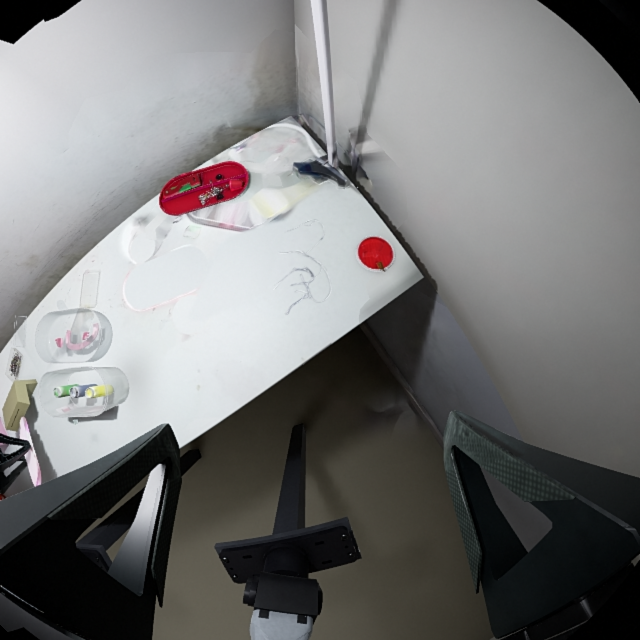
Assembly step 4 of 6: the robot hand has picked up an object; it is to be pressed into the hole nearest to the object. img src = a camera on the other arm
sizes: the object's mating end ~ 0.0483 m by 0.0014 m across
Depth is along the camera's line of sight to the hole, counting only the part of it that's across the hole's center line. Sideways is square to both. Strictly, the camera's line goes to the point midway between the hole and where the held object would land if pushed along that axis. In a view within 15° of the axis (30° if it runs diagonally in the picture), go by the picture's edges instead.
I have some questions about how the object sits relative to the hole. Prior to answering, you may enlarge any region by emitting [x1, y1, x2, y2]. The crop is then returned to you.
[0, 390, 110, 500]
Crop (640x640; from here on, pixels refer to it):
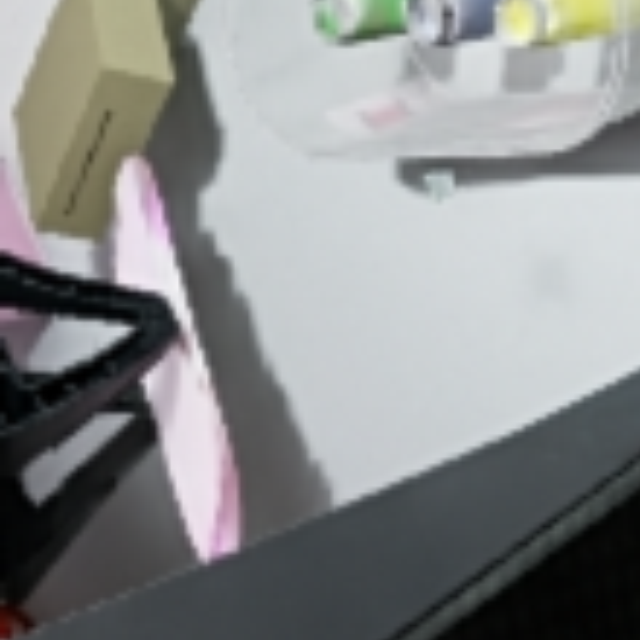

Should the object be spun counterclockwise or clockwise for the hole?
Clockwise

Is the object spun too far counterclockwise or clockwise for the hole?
Counterclockwise

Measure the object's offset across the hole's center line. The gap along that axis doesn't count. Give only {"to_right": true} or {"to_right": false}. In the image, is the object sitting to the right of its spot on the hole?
{"to_right": true}

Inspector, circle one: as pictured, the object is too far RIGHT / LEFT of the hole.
Right

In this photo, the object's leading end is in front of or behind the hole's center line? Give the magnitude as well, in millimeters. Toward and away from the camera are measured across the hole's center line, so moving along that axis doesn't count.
Can't tell exactly from this view: probably between 1.0 mm behind and 12.0 mm behind. A closer look or another angle would help.

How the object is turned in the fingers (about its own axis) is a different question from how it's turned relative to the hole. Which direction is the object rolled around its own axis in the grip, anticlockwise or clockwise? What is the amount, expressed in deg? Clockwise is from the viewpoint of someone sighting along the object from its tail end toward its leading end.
9° clockwise

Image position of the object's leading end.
(120, 173)

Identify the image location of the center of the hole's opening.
(87, 163)

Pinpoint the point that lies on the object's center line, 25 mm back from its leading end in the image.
(136, 241)

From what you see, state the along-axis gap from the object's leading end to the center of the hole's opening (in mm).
2.8

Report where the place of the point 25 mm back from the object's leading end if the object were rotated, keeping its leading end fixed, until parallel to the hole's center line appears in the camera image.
(136, 240)

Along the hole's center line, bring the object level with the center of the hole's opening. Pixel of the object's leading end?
(119, 166)
